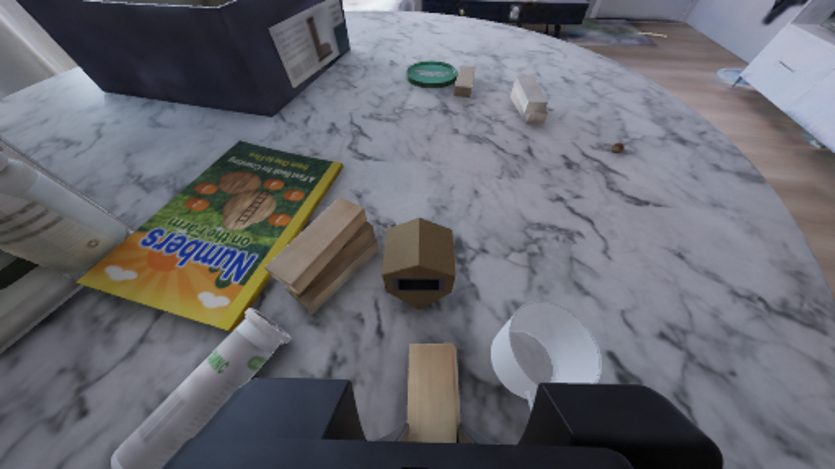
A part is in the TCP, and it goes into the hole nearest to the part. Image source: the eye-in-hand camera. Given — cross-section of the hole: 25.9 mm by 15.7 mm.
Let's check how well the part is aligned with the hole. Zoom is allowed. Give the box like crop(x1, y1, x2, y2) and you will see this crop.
crop(290, 200, 550, 460)
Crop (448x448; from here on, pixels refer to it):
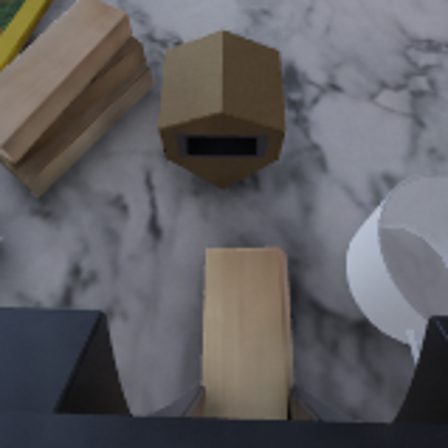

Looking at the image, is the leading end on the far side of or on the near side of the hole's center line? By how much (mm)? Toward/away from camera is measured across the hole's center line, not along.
Hard to tell from this view: somewhere between 7.0 mm to the far side and 17.0 mm to the far side. I'd look again from closer, or from another side.

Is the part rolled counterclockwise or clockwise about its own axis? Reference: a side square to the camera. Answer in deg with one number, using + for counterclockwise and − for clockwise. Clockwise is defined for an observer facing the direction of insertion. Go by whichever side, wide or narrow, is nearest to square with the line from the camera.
+12

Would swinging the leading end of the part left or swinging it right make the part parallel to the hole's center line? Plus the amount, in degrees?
0°

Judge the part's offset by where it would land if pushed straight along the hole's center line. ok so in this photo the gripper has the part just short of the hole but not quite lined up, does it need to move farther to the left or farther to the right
farther to the left

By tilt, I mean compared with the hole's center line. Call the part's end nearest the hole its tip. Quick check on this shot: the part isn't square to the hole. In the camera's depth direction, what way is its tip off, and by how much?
Toward the camera, 4°

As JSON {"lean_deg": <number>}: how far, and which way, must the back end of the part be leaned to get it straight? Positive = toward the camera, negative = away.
{"lean_deg": 4}

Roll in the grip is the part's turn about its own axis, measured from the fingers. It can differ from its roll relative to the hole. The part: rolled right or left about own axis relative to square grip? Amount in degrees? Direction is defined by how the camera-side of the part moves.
13° left

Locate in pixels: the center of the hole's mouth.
[222, 146]

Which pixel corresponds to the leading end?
[247, 251]

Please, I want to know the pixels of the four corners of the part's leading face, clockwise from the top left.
[205, 248], [280, 246], [287, 253], [217, 255]

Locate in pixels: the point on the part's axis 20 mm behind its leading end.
[248, 320]

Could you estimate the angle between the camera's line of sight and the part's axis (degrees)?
82

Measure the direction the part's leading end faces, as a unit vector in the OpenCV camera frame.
[0.02, -0.85, 0.52]

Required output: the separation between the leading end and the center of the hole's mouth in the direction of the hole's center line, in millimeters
32.3

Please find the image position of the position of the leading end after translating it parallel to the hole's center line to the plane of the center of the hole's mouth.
[245, 160]
